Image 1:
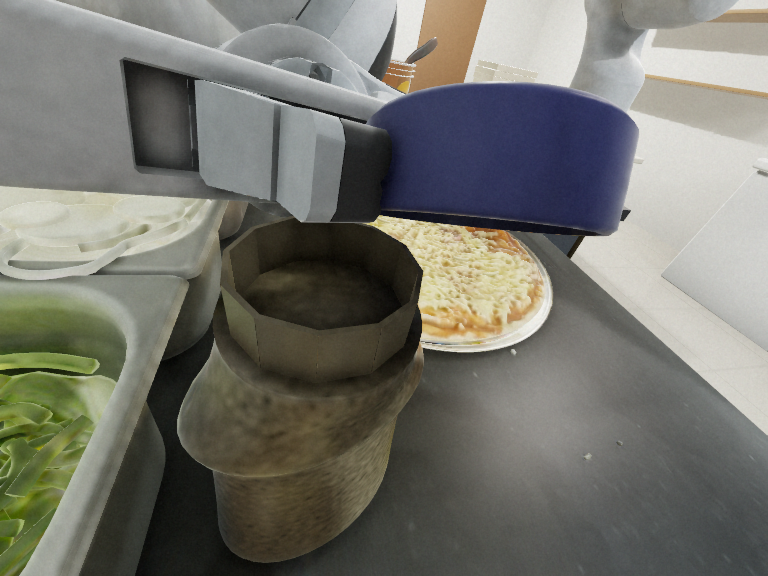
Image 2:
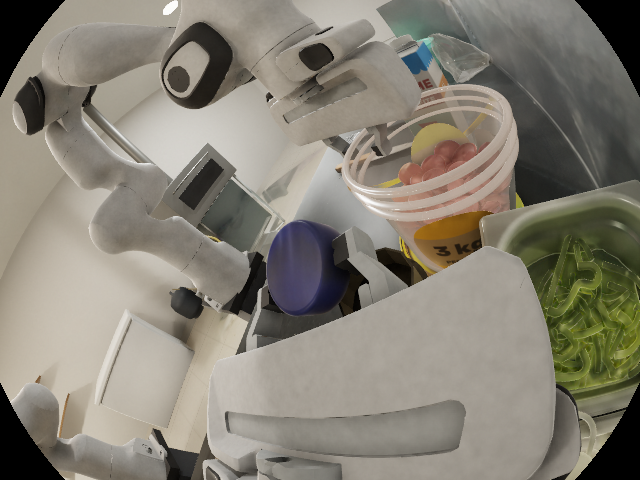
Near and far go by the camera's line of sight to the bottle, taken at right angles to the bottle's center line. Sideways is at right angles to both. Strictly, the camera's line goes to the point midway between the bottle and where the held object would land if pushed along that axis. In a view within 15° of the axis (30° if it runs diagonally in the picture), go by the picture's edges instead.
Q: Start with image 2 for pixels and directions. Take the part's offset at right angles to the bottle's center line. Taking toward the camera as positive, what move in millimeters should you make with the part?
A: 30 mm
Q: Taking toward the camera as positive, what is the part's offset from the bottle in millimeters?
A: -30 mm
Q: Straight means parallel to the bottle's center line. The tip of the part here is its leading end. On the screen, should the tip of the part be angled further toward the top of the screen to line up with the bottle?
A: No
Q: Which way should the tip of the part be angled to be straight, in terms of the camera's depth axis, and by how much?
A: Toward the camera, 14°
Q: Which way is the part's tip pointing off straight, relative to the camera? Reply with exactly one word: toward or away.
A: away
